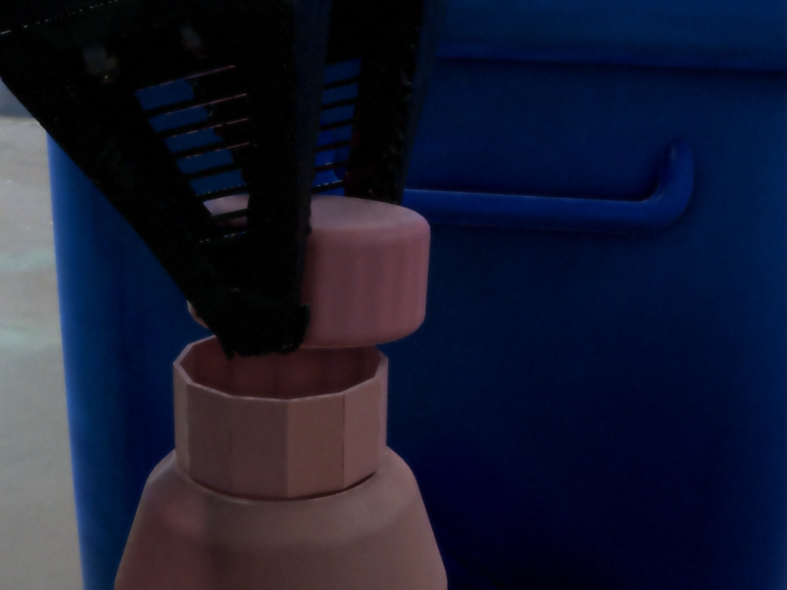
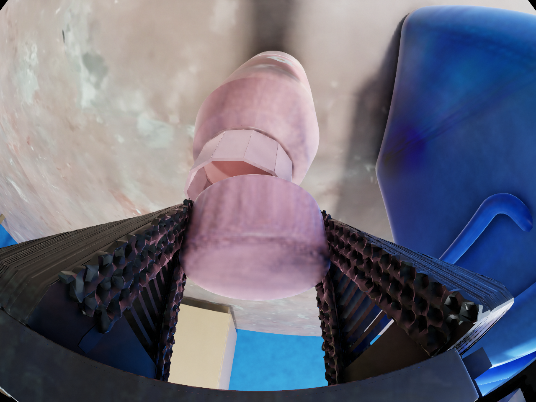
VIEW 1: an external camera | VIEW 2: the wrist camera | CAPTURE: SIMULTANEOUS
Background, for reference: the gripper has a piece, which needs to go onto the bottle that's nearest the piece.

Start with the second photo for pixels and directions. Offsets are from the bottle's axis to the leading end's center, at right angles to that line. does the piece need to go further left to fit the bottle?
yes

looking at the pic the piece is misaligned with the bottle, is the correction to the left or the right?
to the left

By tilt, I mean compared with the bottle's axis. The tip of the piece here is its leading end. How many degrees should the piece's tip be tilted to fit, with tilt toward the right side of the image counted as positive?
6°

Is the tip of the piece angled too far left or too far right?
Too far left

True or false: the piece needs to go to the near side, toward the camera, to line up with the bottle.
True

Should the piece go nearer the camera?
Yes

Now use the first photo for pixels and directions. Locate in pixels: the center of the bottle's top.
(281, 360)

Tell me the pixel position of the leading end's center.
(306, 321)

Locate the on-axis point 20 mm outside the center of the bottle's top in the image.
(280, 275)

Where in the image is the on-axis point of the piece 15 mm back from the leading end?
(309, 256)

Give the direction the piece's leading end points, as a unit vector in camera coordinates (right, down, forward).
[-0.06, 0.98, 0.21]

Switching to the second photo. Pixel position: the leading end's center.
(256, 221)

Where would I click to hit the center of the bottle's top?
(236, 202)

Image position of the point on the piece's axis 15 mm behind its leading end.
(255, 252)

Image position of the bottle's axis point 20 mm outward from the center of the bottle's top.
(225, 240)

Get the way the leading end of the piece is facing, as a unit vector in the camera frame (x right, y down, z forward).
[-0.01, -0.72, 0.70]

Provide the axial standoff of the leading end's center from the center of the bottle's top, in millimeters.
6 mm

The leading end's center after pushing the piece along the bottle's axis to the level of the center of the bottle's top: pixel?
(258, 210)

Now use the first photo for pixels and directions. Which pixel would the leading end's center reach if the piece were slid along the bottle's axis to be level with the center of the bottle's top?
(306, 347)

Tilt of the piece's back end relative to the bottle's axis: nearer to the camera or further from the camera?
further

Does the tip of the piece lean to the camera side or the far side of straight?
It leans to the camera side, by 6°.

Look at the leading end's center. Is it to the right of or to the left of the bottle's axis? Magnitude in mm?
right, 6 mm

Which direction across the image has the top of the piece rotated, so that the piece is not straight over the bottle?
Right

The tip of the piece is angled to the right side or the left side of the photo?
It is angled to the left side.
